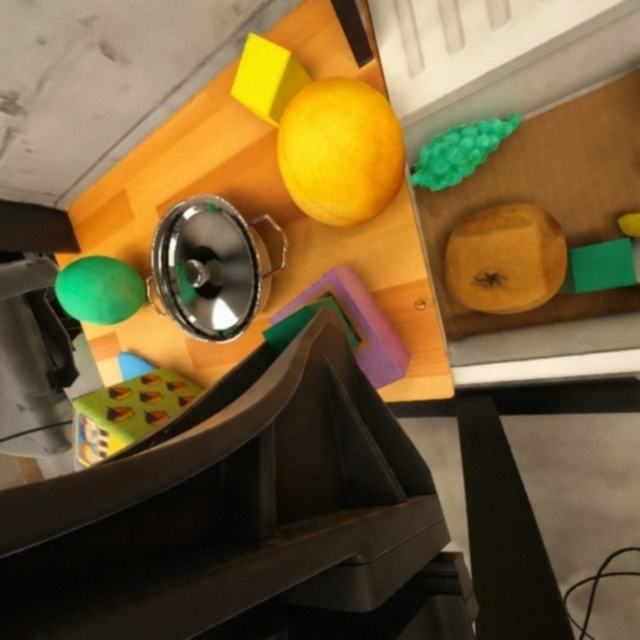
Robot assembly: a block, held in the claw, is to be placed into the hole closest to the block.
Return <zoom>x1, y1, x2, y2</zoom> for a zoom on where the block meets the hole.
<zoom>260, 250, 430, 420</zoom>
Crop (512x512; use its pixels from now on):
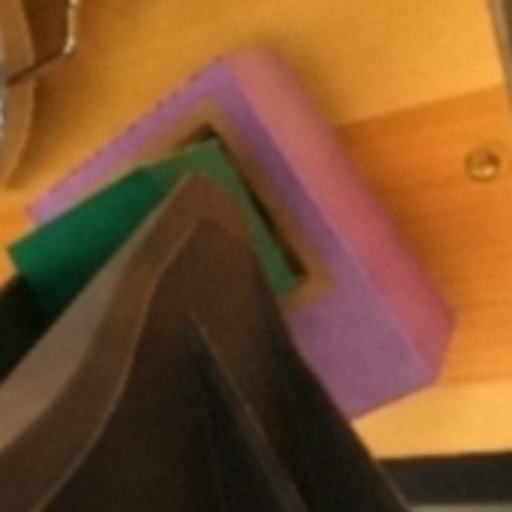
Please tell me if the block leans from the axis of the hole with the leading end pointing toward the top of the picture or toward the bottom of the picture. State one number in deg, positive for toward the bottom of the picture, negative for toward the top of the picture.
-0.5
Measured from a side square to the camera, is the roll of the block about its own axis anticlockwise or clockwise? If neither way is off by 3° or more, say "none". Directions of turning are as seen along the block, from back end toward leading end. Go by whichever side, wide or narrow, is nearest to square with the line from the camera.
clockwise
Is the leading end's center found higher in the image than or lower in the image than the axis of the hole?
higher
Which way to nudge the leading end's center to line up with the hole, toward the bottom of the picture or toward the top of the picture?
down
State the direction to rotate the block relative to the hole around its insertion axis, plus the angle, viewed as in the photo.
counterclockwise, 5.1°
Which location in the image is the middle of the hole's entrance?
(190, 245)
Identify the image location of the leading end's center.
(191, 244)
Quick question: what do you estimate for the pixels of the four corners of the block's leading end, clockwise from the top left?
(94, 208), (216, 136), (297, 284), (167, 343)
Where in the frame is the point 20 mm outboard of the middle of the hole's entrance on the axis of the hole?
(143, 274)
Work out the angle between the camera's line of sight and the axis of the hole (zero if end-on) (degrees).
28.1°
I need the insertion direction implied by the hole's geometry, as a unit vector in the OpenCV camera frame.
[0.41, -0.21, 0.89]
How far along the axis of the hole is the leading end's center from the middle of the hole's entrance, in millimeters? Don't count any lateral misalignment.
8.1 mm
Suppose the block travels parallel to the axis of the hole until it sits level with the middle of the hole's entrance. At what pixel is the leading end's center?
(208, 234)
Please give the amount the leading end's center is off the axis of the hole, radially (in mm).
4.5 mm
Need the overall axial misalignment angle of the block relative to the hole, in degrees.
0.6°
